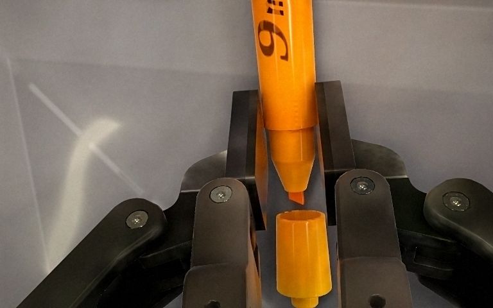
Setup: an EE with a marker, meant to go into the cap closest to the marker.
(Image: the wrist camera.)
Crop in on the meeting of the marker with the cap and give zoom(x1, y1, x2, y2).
zoom(220, 110, 390, 280)
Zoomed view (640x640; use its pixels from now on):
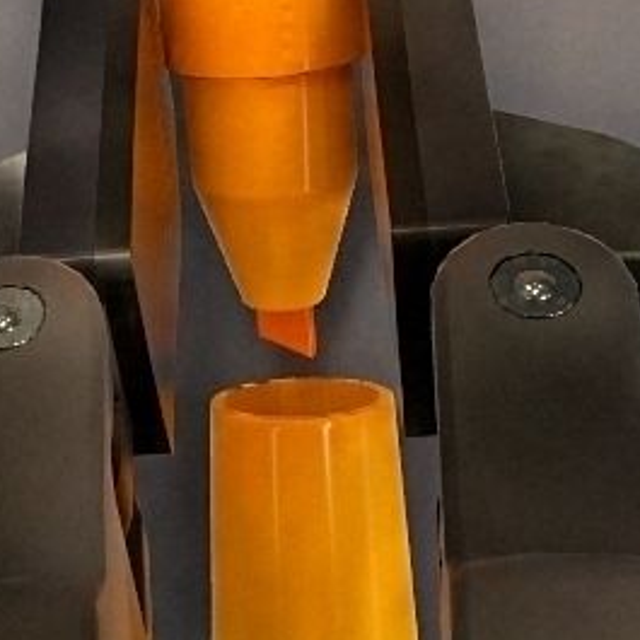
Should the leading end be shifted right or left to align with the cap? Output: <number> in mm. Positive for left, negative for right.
-0.4
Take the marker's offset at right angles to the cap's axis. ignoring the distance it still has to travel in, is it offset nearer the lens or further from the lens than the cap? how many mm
nearer the lens, 1.9 mm
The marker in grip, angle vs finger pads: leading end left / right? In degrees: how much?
0.3° left
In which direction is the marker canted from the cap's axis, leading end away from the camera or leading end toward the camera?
Away
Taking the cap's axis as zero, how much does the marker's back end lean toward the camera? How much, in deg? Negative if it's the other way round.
8.7
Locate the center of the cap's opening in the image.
(301, 397)
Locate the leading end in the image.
(294, 354)
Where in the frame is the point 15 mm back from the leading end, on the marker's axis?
(282, 186)
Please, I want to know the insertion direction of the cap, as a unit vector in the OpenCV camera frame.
[0.06, 0.99, 0.10]
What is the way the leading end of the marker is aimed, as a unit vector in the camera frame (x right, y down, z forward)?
[0.10, 0.96, 0.25]
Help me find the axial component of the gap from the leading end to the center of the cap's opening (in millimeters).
4.2
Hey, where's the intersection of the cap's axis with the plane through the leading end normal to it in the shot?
(298, 349)
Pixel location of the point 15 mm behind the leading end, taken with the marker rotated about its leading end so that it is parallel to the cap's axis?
(285, 181)
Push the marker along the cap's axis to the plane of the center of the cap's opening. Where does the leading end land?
(297, 402)
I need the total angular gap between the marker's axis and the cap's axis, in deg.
8.8
